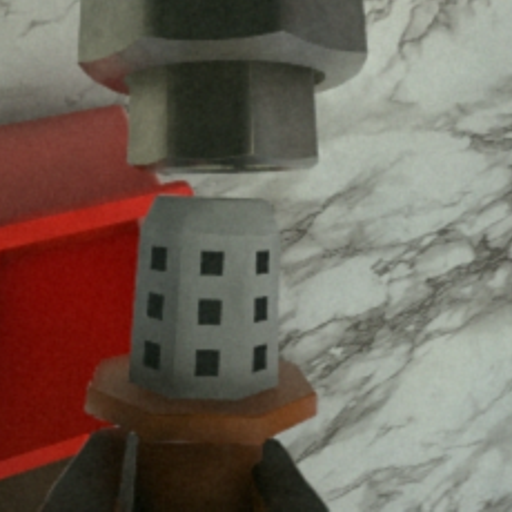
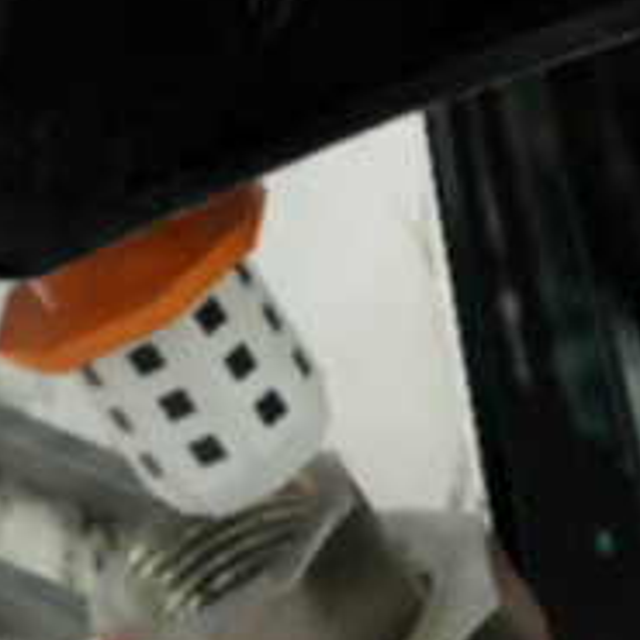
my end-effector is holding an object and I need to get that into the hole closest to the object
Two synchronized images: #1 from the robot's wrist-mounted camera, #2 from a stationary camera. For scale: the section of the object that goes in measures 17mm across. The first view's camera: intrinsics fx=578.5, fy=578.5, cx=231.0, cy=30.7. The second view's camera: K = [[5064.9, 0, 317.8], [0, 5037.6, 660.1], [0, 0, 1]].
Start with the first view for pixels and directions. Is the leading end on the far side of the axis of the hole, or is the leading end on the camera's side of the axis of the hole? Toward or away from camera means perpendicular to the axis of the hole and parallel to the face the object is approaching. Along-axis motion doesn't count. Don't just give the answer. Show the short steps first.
The first view: leading end at (211, 196), hole at (226, 169)
The second view: leading end at (259, 466), hole at (213, 542)
Let g be the gap along the axis, d the offset away from the first view's camera, and s the offset to the right in the first view
s ≈ -2.1 mm
In the first view it looks 3.4 mm out along the axis: 1.0 g + 0.05 d = 3.4
In the second view it looks 7.1 mm across the axis (right is positive): -0.95 d - 0.3 s = 7.1
Solving: g = 3.7 mm, d = -6.8 mm
Answer: camera's side

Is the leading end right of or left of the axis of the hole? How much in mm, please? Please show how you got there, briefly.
Leading end at (211, 196), hole at (226, 169)
Gap along the axis ≈ 3.7 mm
Pushed straight in, it lands at (210, 167)
Its miss has a component of 15.7 px left
Scale that way ≈ 7.34 px/mm
Offset = 15.7 / 7.34 = 2.1 mm
Answer: left, 2.1 mm

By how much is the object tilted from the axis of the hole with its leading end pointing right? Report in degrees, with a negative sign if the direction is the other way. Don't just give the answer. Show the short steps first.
Leading end at (211, 196)
30 mm back along its center line: (197, 467)
If it were straight, that would be at (214, 469)
The difference has a component of 16.9 px left
At about 8.73 px/mm, that's 16.9 / 8.73 = 1.9 mm
Its back end leans asin(1.9 / 30) = 4° that way, so its leading end points right
Answer: +4
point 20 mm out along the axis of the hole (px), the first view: (229, 324)
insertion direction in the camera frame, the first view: [-0.02, -0.96, 0.28]
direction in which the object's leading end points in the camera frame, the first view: [0.04, -0.96, 0.27]
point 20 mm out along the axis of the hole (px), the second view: (95, 370)
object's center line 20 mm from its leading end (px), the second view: (139, 286)
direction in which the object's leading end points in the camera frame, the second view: [0.51, 0.76, 0.41]
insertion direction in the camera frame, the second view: [0.50, 0.73, 0.47]
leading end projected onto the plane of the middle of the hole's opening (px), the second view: (280, 497)
